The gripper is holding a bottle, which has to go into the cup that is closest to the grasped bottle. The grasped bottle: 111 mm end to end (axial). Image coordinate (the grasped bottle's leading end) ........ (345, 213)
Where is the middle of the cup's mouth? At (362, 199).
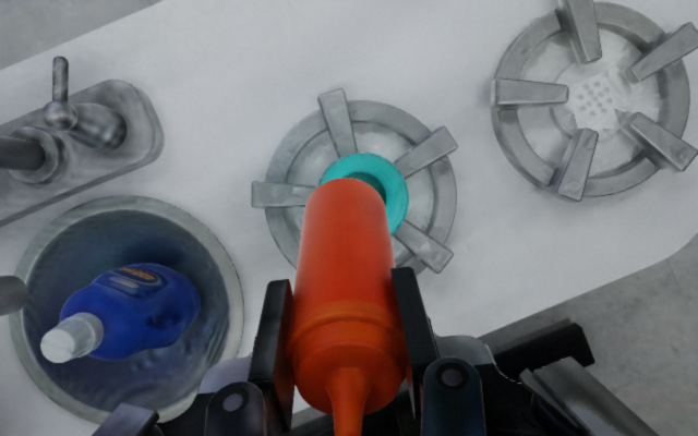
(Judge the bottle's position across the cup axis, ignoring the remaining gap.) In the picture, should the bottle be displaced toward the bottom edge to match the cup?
No

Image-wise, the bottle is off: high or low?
Low

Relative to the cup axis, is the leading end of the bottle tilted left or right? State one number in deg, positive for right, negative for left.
-1

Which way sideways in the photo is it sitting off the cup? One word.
left

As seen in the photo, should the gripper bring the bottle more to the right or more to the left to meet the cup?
It should bring it more to the right.

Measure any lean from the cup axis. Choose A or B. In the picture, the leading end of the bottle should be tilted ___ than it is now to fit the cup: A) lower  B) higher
A

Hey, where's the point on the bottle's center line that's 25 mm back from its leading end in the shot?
(345, 244)

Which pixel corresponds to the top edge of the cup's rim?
(362, 154)

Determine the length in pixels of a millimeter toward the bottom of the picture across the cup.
1.9

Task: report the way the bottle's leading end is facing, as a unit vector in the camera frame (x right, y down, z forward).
[-0.02, -0.49, 0.87]

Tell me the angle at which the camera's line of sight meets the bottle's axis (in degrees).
29

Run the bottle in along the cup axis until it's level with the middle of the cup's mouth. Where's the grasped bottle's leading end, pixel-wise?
(345, 211)

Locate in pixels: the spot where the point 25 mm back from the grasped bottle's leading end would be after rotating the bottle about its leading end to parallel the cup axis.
(344, 215)

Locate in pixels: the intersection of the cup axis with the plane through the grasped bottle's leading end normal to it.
(365, 198)

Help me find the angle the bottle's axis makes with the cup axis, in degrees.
27
